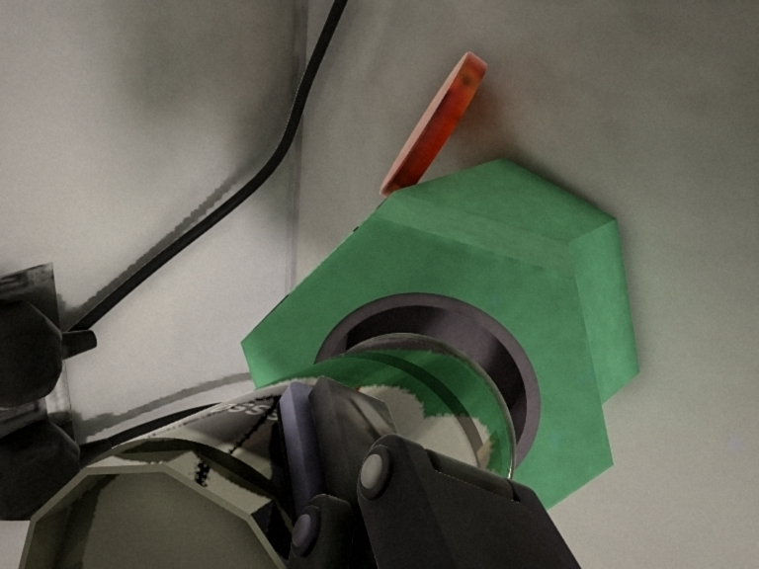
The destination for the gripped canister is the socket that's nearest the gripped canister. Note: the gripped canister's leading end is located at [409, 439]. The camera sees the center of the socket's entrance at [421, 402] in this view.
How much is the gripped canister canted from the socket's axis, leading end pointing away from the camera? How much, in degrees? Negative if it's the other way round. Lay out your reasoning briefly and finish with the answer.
Leading end at [409, 439]
50 mm back along its center line: [348, 490]
If it were straight, that would be at [382, 528]
The difference has a component of 21.0 px nearer to the camera
At about 2.98 px/mm, that's 21.0 / 2.98 = 7.0 mm
Its back end leans asin(7.0 / 50) = 8° that way, so its leading end points further from the camera
Answer: 8

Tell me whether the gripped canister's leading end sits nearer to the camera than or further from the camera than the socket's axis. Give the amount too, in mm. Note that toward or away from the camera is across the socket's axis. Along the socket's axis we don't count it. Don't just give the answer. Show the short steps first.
Leading end at [409, 439], socket at [421, 402]
Gap along the axis ≈ 27.3 mm
Pushed straight in, it lands at [420, 403]
Its miss has a component of 1.1 px further from the camera
Scale that way ≈ 2.34 px/mm
Offset = 1.1 / 2.34 = 0.5 mm
Answer: 0.5 mm further

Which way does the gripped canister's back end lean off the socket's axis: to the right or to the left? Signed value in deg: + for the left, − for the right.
14

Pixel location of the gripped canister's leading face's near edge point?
[442, 340]

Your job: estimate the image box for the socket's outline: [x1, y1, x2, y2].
[322, 305, 526, 491]

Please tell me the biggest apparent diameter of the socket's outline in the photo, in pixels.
207

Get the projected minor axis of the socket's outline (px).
183

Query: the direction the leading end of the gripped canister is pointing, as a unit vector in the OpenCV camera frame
[0.38, -0.09, 0.92]

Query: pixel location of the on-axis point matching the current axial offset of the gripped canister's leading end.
[411, 438]
